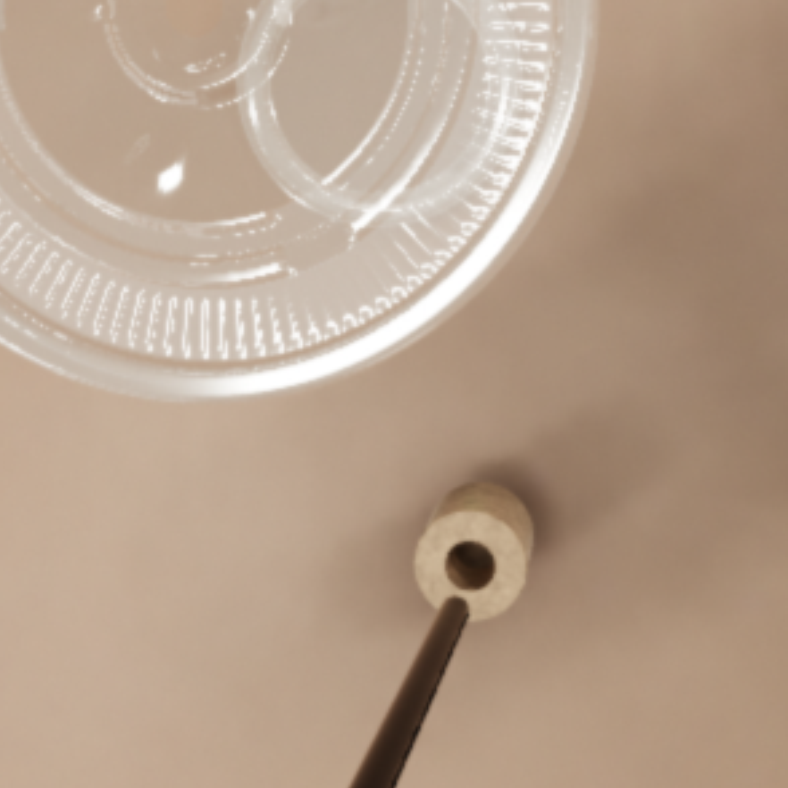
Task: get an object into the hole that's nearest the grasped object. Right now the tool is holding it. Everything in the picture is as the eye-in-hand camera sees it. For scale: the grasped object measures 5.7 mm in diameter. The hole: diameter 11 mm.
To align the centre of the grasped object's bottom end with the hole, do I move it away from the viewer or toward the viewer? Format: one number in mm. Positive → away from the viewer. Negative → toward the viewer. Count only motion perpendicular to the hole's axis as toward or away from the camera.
-1.7

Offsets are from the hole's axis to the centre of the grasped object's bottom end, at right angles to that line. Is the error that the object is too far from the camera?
Yes

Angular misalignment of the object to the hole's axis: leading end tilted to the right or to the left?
Right

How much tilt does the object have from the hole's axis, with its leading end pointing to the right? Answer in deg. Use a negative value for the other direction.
2
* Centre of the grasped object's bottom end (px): [455, 610]
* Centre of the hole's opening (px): [470, 566]
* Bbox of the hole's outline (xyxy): [444, 540, 495, 591]
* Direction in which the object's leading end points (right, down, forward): [0.15, -0.04, 0.99]
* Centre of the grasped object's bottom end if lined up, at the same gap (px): [457, 602]
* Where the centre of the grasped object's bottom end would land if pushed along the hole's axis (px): [468, 573]
